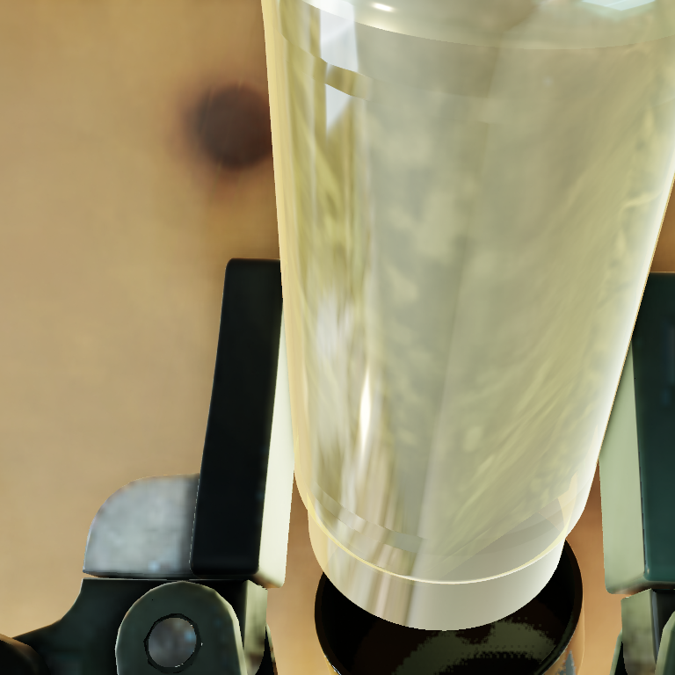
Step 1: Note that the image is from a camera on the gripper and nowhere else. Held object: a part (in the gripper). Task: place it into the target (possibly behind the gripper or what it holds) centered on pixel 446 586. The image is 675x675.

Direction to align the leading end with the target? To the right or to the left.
Left

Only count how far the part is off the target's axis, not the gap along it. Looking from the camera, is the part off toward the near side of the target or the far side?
Far side

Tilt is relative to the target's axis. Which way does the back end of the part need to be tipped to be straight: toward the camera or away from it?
The back end needs to be tipped away from the camera.

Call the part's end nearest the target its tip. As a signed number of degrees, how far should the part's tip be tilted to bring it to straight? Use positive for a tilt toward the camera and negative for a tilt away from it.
+7°

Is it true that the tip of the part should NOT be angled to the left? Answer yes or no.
yes

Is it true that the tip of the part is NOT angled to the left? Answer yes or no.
no

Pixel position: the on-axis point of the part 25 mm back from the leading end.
[448, 400]

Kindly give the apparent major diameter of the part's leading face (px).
256

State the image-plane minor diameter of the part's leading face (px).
206

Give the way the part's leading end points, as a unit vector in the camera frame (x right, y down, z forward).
[-0.07, 0.76, 0.64]

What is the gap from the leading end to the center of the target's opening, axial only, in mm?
14.0

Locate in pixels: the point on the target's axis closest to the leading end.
[435, 527]

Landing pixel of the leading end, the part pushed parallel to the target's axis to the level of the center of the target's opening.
[448, 573]

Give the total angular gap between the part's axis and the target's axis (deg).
12

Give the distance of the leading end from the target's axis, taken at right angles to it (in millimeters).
2.5
